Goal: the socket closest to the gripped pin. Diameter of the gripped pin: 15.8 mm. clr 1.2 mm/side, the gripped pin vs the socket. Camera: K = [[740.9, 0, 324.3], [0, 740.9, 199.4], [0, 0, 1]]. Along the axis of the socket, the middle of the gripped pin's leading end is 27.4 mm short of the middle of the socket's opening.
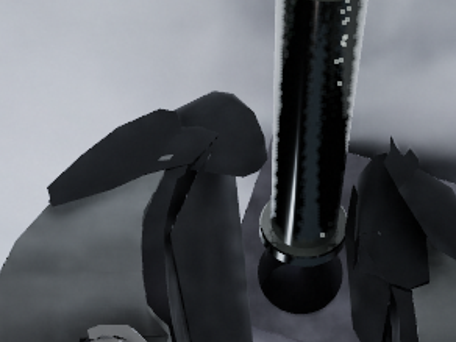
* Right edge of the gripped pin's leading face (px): (347, 236)
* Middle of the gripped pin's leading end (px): (303, 231)
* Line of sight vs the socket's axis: 15 degrees
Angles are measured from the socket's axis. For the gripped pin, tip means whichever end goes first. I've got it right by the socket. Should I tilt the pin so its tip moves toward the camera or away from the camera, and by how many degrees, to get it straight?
Tip away from the camera, 19°
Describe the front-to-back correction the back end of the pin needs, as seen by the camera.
Leaning toward the camera
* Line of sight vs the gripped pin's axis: 37 degrees
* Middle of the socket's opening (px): (300, 272)
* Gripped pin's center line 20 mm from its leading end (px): (309, 155)
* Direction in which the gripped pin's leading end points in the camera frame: [-0.07, 0.64, 0.77]
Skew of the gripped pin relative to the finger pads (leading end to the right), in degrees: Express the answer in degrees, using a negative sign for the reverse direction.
-4
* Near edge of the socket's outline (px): (294, 313)
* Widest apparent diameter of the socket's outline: 85 px
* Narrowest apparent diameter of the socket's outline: 82 px
